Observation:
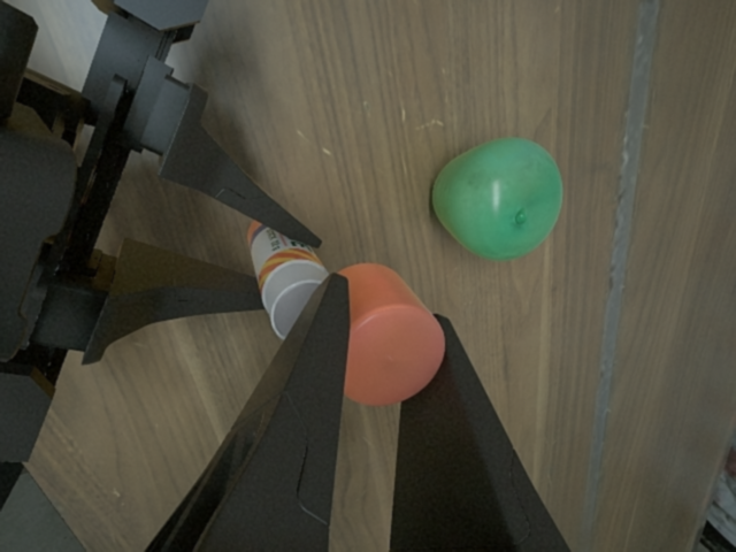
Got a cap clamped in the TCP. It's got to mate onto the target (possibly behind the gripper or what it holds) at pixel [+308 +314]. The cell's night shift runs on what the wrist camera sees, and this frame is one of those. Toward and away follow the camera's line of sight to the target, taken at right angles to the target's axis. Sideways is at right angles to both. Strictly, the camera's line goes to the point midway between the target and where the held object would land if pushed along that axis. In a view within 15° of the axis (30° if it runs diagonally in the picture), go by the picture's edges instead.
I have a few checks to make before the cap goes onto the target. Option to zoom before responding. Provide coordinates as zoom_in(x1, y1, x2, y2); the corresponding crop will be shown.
zoom_in(220, 170, 460, 410)
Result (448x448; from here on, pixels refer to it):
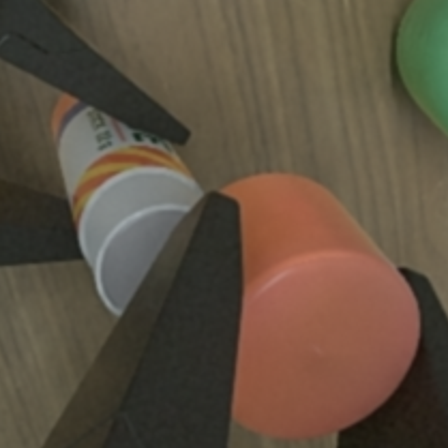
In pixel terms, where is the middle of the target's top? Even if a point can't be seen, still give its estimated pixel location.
x=164, y=268
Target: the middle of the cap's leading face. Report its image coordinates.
x=266, y=258
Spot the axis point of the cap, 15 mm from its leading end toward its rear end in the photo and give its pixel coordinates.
x=296, y=311
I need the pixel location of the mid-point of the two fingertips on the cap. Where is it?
x=287, y=244
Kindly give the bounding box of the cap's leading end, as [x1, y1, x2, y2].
[175, 172, 352, 336]
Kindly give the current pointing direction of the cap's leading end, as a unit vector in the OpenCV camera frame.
[-0.28, -0.39, 0.88]
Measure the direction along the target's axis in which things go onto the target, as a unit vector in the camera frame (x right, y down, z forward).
[-0.33, -0.36, 0.87]
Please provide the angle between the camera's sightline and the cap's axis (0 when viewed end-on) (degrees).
32
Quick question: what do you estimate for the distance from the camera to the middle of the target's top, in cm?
13.7 cm
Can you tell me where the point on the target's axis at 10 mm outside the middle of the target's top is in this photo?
x=176, y=294
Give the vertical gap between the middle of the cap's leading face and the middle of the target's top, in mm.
25
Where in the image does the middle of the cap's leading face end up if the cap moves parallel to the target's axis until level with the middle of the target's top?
x=220, y=196
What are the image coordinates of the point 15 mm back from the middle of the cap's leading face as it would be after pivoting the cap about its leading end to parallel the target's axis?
x=303, y=307
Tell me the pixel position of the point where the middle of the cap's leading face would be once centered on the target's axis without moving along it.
x=198, y=343
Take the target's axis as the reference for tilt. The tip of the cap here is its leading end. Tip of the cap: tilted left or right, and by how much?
Right by 4°
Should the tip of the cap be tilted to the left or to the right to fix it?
The tip should be tilted to the left.
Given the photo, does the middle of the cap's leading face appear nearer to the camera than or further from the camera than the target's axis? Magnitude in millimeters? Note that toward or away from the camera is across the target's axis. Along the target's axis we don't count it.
7 mm nearer
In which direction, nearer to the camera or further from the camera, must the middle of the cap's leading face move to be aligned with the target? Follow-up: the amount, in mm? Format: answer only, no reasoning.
7 mm further
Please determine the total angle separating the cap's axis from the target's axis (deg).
4
